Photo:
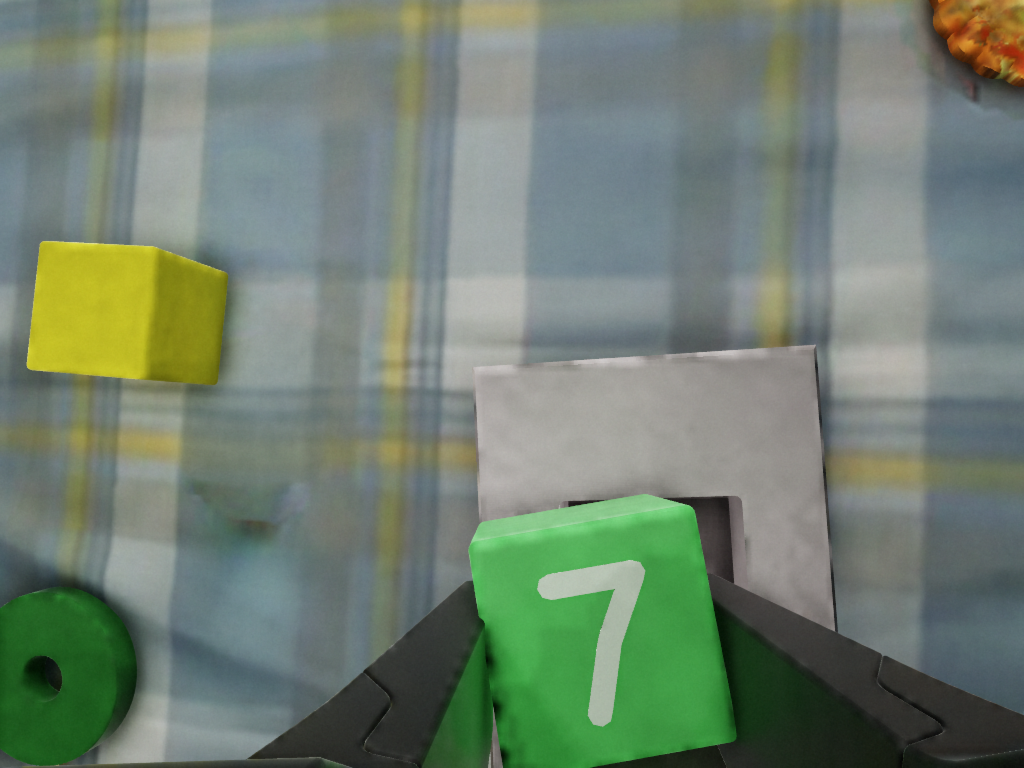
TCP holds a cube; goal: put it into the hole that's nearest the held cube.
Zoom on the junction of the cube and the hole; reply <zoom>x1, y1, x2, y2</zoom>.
<zoom>340, 258, 850, 768</zoom>
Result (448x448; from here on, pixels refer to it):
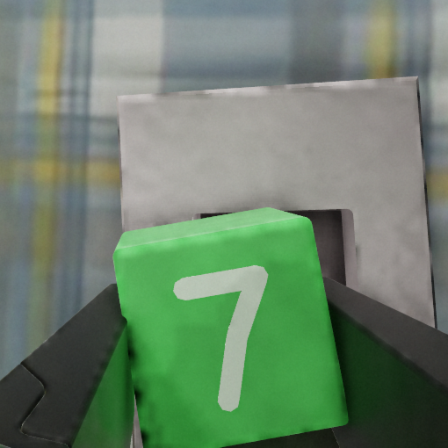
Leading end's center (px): (209, 296)
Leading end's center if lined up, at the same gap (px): (276, 298)
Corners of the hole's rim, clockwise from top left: (191, 213), (352, 208), (364, 373), (200, 372)
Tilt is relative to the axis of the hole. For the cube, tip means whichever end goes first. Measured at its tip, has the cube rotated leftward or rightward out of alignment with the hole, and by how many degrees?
Leftward, 9.9°
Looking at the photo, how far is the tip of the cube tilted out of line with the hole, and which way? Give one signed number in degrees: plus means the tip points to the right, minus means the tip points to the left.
-9.9°
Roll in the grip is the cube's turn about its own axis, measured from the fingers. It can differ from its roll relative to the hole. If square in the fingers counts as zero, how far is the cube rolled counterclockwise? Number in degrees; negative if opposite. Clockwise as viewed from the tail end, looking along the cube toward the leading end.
8.1
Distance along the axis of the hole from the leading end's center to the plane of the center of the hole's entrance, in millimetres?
Hard to tell from nearly end-on: about 0 to 7 mm. A side view would settle it.
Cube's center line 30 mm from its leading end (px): (230, 337)
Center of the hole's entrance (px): (275, 291)
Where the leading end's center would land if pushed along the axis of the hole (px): (212, 289)
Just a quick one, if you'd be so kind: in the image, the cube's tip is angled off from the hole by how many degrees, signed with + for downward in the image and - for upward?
+3.2°
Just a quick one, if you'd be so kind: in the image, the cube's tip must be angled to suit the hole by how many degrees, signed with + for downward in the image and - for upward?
-3.2°
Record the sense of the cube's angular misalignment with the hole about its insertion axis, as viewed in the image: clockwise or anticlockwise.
anticlockwise
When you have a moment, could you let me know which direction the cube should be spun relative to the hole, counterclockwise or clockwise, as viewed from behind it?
Clockwise
